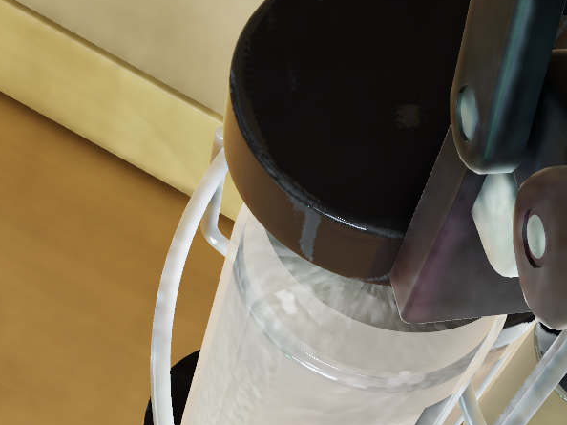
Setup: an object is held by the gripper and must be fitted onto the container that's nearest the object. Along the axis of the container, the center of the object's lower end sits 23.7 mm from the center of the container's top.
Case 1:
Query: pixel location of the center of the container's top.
(377, 257)

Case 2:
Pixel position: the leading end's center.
(390, 144)

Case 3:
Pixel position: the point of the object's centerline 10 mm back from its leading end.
(402, 100)

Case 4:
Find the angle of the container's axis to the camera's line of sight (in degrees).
33

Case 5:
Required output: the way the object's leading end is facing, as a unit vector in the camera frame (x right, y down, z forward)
[-0.24, 0.47, 0.85]

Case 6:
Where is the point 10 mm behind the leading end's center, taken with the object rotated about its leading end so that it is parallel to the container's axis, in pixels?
(407, 100)

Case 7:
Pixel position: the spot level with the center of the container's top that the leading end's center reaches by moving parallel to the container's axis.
(353, 233)

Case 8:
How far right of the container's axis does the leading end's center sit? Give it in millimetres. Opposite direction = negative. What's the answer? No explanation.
-4.8

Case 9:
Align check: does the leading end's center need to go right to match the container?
Yes

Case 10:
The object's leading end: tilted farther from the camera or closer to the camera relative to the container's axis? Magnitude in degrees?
1° farther

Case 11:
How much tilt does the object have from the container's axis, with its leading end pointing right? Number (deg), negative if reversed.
4

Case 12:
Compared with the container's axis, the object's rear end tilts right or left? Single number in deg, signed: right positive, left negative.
-4

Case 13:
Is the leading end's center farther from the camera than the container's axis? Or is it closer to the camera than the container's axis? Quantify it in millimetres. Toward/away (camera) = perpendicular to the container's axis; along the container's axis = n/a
2.2 mm farther

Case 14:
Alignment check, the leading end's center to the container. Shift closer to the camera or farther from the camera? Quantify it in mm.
2.2 mm closer

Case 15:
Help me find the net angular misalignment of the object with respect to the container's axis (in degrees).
4
